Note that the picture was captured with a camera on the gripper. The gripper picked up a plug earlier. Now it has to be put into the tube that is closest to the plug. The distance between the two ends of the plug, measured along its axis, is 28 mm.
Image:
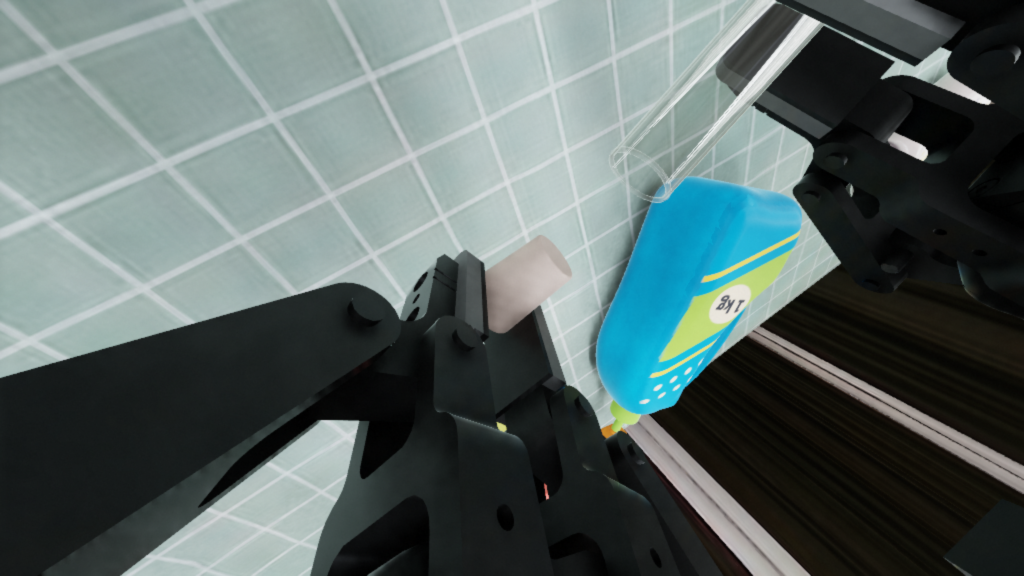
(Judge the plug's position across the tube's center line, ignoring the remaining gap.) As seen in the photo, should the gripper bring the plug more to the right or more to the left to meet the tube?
It should bring it more to the right.

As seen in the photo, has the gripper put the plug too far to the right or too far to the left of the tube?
It has put it too far to the left.

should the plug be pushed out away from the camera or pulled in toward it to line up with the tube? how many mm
pulled in toward the camera, 3.6 mm

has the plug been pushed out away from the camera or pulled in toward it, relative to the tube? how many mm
pushed out away from the camera, 3.6 mm

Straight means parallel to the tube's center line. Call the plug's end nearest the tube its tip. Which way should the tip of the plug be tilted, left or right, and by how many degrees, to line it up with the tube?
Left, 12 degrees

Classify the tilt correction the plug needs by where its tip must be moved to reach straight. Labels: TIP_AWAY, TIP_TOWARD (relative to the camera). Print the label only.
TIP_AWAY

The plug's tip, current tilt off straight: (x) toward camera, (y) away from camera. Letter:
x
